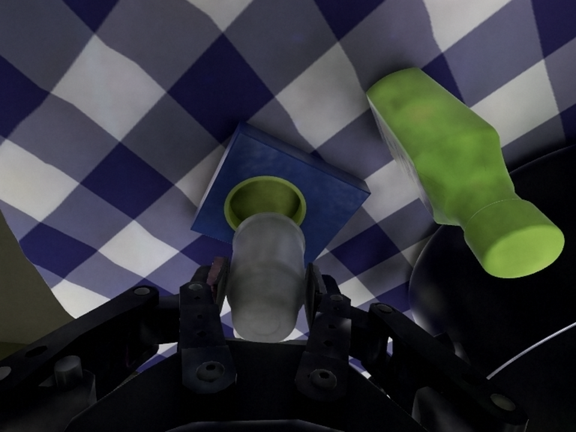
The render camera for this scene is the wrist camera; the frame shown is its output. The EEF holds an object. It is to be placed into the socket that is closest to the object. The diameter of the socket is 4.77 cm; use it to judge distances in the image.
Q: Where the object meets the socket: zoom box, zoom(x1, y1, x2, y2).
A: zoom(140, 112, 460, 432)
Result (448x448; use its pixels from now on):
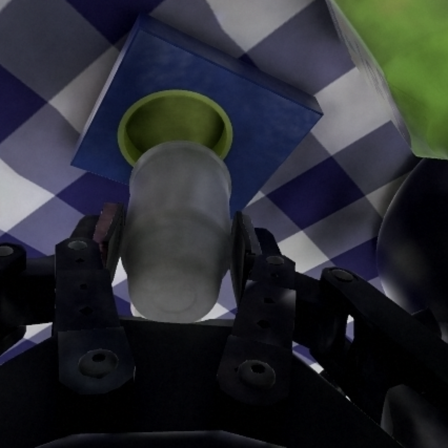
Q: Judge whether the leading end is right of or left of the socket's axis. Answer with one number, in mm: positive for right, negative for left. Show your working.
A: Leading end at [180, 186], socket at [175, 138]
Gap along the axis ≈ 17.6 mm
Pushed straight in, it lands at [179, 161]
Its miss has a component of 3.2 px right
Scale that way ≈ 2.12 px/mm
Offset = 3.2 / 2.12 = 1.5 mm
Final answer: 1.5
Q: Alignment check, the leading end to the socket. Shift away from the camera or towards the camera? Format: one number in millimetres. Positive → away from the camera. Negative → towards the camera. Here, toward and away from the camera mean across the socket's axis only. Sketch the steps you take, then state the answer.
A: Leading end at [180, 186], socket at [175, 138]
Gap along the axis ≈ 17.6 mm
Pushed straight in, it lands at [179, 161]
Its miss has a component of 22.3 px away from the camera
Scale that way ≈ 1.64 px/mm
Offset = 22.3 / 1.64 = 13.6 mm
Final answer: -13.6
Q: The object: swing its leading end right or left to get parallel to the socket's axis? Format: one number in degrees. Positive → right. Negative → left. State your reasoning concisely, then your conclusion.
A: Leading end at [180, 186]
50 mm back along its center line: [176, 255]
If it were straight, that would be at [184, 280]
The difference has a component of 7.3 px left
At about 2.8 px/mm, that's 7.3 / 2.8 = 2.6 mm
Its back end leans asin(2.6 / 50) = 3° that way, so its leading end points right
Final answer: -3
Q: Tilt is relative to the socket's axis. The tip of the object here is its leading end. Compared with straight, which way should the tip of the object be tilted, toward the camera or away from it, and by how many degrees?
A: Toward the camera, 15°
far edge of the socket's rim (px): [177, 176]
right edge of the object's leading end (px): [231, 185]
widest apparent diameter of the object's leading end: 101 px
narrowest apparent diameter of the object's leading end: 88 px
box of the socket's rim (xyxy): [123, 95, 226, 176]
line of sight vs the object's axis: 29°
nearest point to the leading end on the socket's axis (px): [176, 163]
